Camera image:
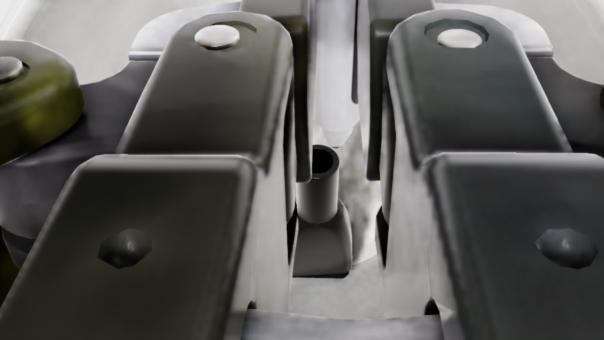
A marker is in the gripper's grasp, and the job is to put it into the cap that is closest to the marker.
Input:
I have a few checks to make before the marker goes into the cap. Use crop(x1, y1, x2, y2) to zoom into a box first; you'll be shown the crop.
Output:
crop(170, 0, 400, 230)
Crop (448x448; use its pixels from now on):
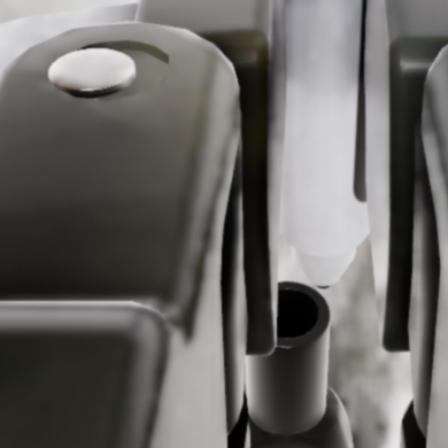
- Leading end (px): [323, 287]
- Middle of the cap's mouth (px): [287, 313]
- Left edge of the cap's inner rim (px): [255, 312]
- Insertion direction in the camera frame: [0.01, 0.62, 0.78]
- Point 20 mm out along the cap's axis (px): [288, 194]
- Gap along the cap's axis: 8.4 mm
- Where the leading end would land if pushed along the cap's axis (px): [321, 333]
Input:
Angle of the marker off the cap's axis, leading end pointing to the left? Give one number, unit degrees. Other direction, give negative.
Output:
-0.9
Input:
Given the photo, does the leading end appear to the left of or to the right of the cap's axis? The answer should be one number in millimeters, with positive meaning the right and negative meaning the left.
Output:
+4.0
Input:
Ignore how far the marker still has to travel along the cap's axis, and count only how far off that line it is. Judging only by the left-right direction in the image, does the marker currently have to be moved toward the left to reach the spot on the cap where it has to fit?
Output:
Yes
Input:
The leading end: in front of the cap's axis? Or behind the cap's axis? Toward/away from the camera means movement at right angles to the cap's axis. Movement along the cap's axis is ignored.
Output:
In front
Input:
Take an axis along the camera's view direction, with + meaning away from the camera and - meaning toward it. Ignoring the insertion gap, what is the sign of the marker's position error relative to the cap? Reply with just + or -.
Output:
-
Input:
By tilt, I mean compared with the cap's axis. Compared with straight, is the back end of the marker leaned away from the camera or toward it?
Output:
Toward the camera
